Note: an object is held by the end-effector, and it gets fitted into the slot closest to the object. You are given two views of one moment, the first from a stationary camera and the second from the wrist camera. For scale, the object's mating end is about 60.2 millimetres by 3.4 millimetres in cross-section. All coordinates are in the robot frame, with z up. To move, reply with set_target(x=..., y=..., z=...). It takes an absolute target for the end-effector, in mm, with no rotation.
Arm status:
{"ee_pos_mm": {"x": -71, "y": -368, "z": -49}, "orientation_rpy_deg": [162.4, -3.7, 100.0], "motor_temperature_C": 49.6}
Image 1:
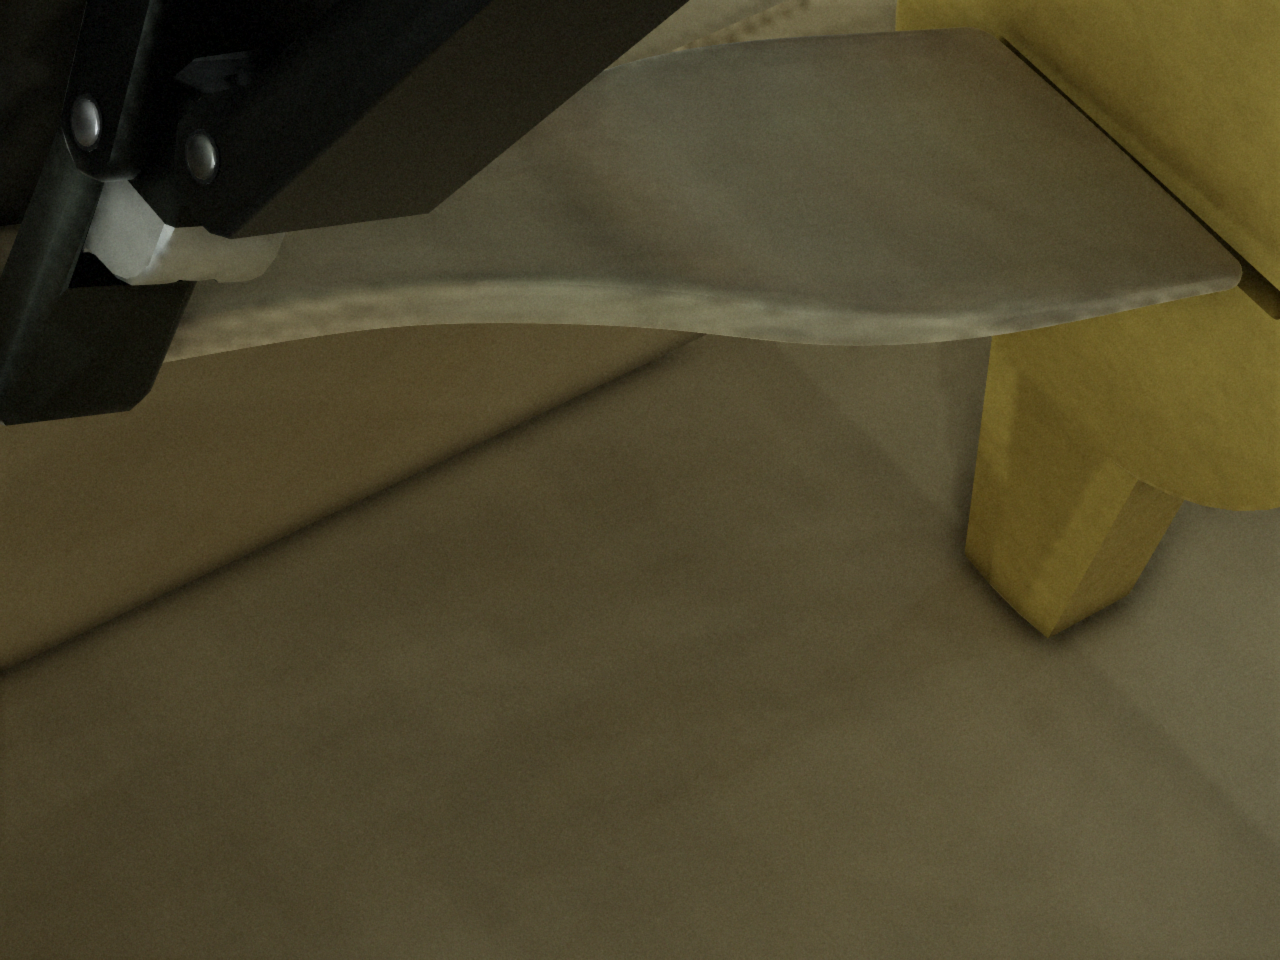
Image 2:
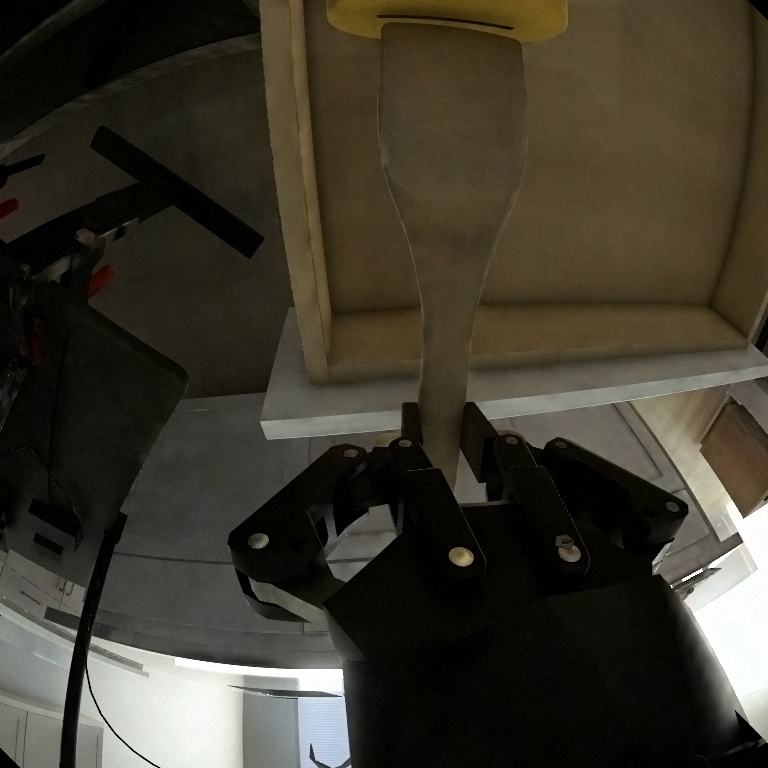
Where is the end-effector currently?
{"x": -71, "y": -368, "z": -49}
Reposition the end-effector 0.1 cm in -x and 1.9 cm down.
set_target(x=-72, y=-368, z=-68)
